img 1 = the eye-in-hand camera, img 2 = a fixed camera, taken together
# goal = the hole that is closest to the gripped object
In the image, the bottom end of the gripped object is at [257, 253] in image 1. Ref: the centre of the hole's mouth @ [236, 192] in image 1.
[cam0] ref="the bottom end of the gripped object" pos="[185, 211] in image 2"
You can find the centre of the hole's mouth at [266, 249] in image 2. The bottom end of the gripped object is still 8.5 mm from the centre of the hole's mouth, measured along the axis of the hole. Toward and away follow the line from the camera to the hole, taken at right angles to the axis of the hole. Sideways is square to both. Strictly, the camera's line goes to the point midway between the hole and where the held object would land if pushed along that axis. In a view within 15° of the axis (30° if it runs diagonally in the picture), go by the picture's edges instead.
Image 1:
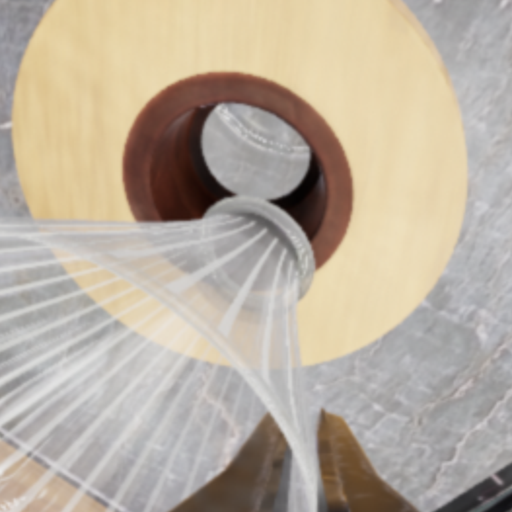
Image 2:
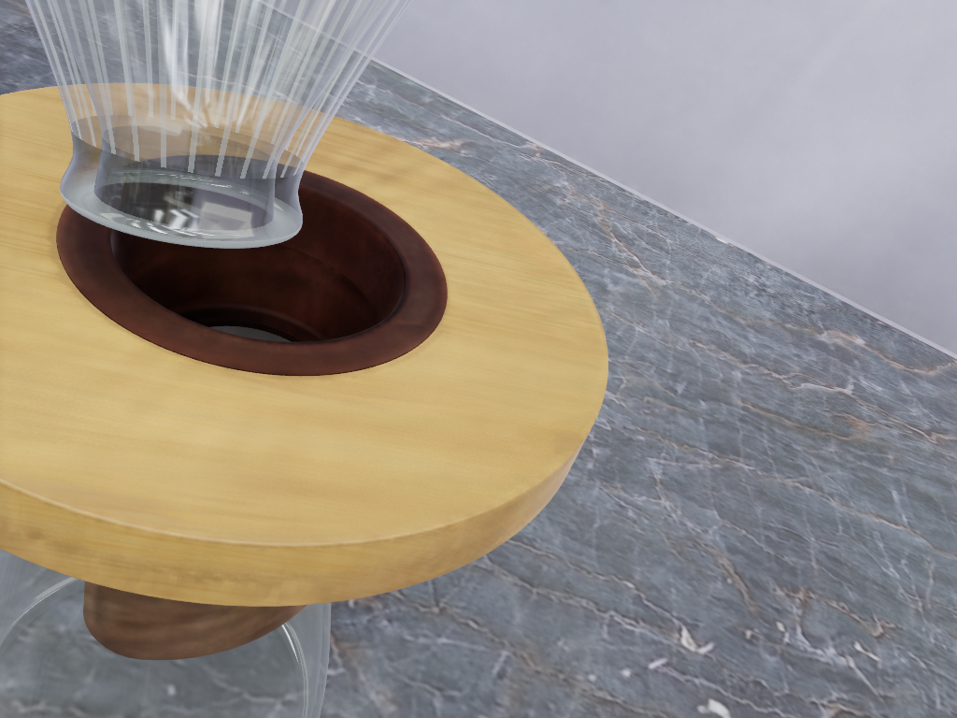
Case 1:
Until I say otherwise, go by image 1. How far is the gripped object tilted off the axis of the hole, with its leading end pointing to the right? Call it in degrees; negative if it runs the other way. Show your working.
Leading end at [257, 253]
50 mm back along its center line: [161, 364]
If it were straight, that would be at [216, 372]
The difference has a component of 54.4 px to the left
At about 4.7 px/mm, that's 54.4 / 4.7 = 11.6 mm
Its tail end leans asin(11.6 / 50) = 13° that way, so its leading end points to the right
Answer: 13

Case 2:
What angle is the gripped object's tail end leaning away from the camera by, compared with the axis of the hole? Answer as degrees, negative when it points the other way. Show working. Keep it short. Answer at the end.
If it were straight, the gripped object would be seen about 32° from end-on
It's seen about 39° from end-on
Its tail end leans 39 - 32 = 7° further from the camera, so its leading end points nearer to the camera
Answer: 7

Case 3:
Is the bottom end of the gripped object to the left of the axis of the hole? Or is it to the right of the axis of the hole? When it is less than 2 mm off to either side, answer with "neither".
right

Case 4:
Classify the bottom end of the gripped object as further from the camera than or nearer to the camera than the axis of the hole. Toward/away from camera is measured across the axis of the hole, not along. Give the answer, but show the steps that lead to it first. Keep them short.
Image 1: leading end at [257, 253], hole at [236, 192]
Image 2: leading end at [185, 211], hole at [266, 249]
Let g be the gap along the axis, d the offset away from image 1's camera, and s the offset to the right in image 1
s ≈ 10.6 mm
In image 1 it looks 12.0 mm out along the axis: 0.48 g + 0.88 d - 0.05 s = 12.0
In image 2 it looks 3.1 mm out along the axis: 0.84 g + 0.15 d - 0.52 s = 3.1
Solving: g = 8.5 mm, d = 9.6 mm
Answer: further
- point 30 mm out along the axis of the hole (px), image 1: [212, 249]
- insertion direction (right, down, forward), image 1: [0.11, -0.63, 0.77]
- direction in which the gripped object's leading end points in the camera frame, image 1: [0.35, -0.60, 0.72]
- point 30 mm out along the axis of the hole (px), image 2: [298, 75]
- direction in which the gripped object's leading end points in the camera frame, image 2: [-0.23, 0.90, 0.38]
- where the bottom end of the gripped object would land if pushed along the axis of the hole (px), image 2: [180, 258]
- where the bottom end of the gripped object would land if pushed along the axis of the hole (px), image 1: [262, 237]
